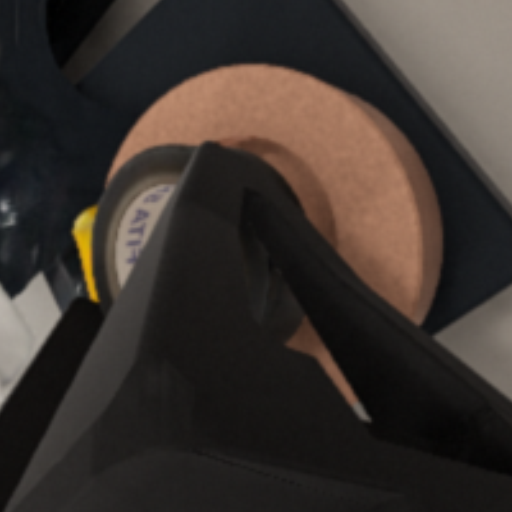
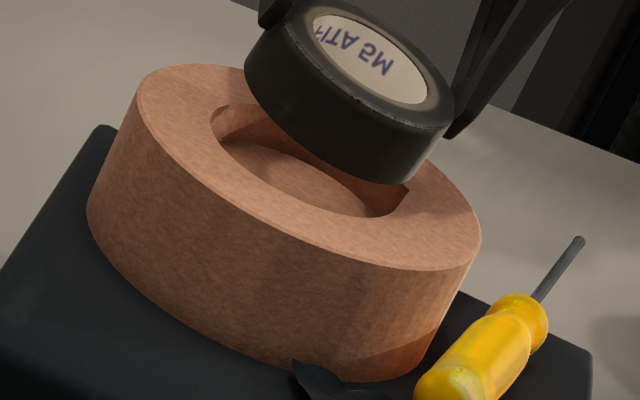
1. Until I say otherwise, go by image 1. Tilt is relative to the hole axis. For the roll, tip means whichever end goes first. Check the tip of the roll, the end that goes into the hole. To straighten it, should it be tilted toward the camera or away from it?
Away from it
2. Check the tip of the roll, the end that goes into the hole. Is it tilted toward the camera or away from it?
Toward the camera
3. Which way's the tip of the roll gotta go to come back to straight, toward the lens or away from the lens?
Away
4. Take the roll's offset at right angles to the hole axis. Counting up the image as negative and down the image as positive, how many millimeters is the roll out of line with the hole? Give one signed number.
+3 mm
